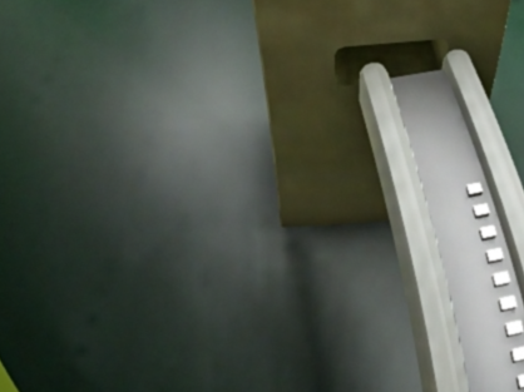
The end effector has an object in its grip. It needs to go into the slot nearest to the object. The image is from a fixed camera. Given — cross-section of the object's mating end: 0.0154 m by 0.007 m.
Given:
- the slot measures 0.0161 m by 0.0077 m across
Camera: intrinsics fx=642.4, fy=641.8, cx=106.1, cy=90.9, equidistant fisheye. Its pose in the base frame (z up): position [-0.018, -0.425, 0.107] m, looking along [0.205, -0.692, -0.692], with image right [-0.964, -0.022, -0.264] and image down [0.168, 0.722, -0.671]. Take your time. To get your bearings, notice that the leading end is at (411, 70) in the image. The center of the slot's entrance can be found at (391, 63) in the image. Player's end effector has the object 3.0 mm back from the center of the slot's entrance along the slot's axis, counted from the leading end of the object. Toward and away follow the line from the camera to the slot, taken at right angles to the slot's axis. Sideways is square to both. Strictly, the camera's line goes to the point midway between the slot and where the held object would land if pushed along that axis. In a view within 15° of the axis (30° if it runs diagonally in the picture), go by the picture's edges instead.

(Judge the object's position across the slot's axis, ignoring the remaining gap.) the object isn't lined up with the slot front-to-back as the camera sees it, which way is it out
forward, toward the camera
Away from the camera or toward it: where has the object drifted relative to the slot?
Toward it
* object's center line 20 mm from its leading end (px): (453, 197)
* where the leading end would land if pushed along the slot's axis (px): (407, 54)
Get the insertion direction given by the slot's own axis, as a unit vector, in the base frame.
[-0.13, -0.99, 0.00]
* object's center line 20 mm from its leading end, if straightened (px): (438, 197)
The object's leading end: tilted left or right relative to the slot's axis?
left
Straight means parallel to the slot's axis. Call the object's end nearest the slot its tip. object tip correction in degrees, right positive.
5
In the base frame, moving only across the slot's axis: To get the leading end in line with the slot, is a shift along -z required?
yes
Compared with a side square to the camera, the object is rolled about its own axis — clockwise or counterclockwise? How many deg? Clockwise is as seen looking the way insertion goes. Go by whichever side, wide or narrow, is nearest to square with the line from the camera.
18° clockwise
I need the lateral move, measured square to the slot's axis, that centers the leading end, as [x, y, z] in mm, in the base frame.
[2.2, -0.3, -1.4]
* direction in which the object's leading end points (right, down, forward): [0.04, -0.74, 0.67]
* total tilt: 6°
